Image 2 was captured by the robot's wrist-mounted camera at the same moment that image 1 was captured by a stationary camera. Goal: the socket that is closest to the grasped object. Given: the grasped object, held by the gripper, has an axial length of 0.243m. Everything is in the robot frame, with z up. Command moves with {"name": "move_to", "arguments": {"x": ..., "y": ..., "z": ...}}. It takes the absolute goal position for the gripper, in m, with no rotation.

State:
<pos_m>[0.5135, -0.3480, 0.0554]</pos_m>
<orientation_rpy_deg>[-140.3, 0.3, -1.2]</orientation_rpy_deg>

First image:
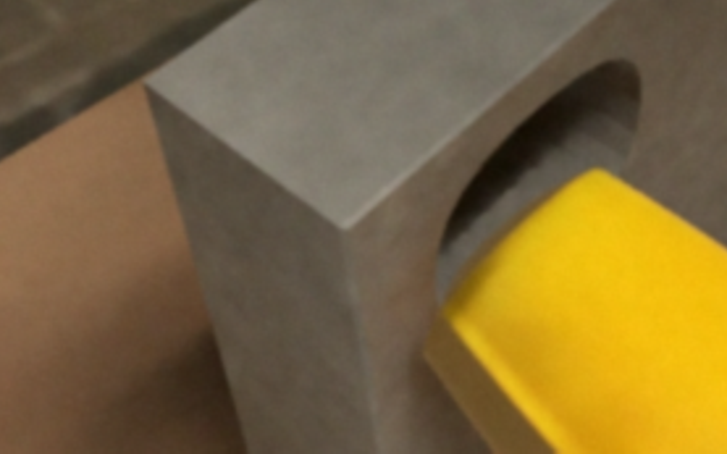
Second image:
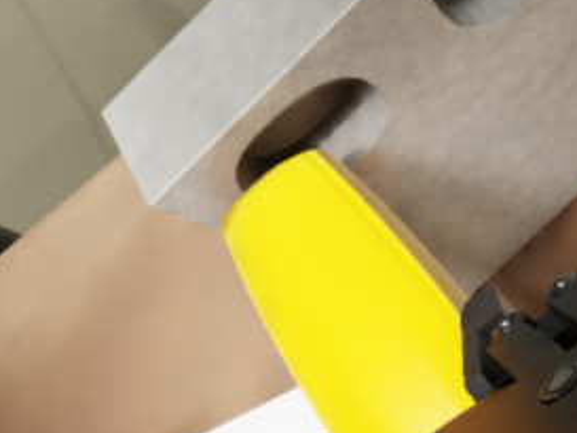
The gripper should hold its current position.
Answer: {"name": "move_to", "arguments": {"x": 0.5135, "y": -0.3480, "z": 0.0554}}

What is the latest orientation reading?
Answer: [-140.3, 0.3, -1.2]
